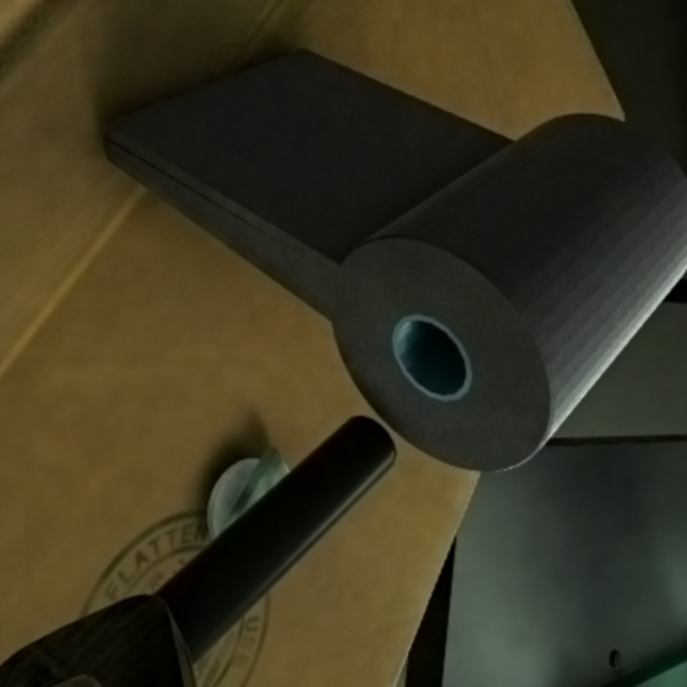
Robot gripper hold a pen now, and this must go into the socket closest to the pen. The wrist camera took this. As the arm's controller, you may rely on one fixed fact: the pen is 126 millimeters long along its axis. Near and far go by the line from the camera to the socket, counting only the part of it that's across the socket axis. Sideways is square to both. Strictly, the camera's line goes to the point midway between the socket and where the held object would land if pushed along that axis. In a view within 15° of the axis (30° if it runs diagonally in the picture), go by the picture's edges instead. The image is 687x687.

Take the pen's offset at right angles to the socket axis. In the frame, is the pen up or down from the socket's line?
It's down from the line in the frame.

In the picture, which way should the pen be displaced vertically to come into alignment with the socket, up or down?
Up

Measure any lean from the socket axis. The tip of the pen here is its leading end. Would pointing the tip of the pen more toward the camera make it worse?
Yes

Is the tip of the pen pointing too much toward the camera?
Yes

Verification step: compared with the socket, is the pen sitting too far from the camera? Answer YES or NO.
YES

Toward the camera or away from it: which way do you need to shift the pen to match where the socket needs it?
Toward
